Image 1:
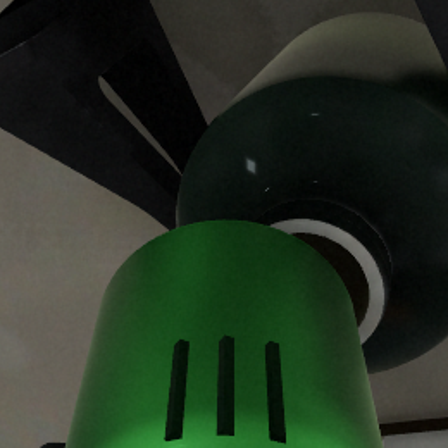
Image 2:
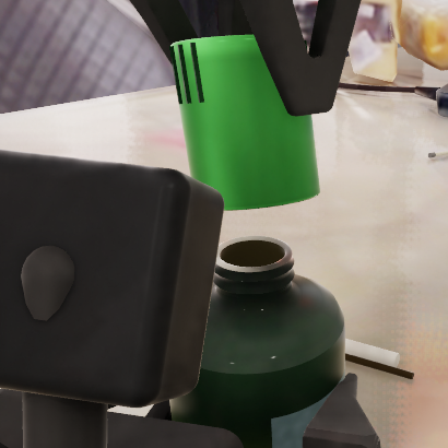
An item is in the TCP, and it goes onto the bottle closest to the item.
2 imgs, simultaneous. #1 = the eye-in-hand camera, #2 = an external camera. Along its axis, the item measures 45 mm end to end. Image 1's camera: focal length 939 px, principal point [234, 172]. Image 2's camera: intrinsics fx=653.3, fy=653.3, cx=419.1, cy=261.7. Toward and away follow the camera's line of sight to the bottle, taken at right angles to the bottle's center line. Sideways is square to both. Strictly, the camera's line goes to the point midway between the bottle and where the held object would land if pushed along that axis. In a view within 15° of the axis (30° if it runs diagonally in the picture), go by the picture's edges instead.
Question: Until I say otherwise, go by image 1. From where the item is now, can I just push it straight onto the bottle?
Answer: No. Swing the item's rear end 15° to the left, pivoting on its leading end. Shift the item 8 mm to the right. Then slide it straight on.
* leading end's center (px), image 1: [226, 333]
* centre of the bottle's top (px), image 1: [305, 294]
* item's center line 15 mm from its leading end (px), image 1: [225, 399]
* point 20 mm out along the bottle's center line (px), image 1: [280, 355]
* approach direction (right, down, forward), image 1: [0.24, -0.31, 0.92]
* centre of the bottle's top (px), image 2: [252, 251]
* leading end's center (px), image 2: [259, 199]
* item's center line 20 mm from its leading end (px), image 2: [249, 131]
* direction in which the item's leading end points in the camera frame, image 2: [0.07, 0.96, 0.26]
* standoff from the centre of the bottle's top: 21 mm
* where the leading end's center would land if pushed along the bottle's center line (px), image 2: [261, 261]
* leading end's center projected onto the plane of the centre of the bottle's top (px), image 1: [258, 272]
